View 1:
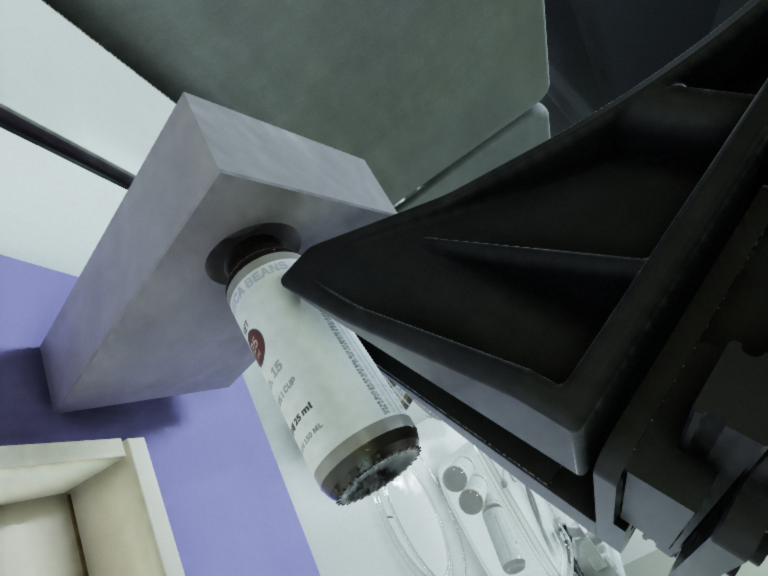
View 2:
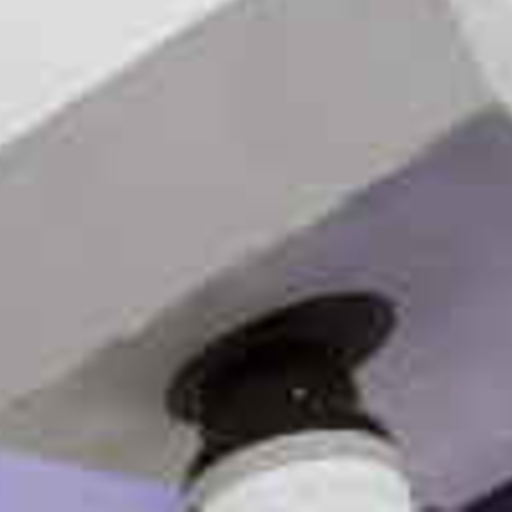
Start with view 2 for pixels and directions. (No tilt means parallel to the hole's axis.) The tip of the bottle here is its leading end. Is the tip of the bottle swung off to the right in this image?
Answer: Yes.
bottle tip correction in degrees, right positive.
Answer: -7.5
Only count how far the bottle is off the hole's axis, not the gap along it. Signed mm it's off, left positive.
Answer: 1.6 mm
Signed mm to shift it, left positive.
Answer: -1.6 mm
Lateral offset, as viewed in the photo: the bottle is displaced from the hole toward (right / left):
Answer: Left
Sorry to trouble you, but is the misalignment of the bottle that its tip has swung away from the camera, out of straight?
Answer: Yes
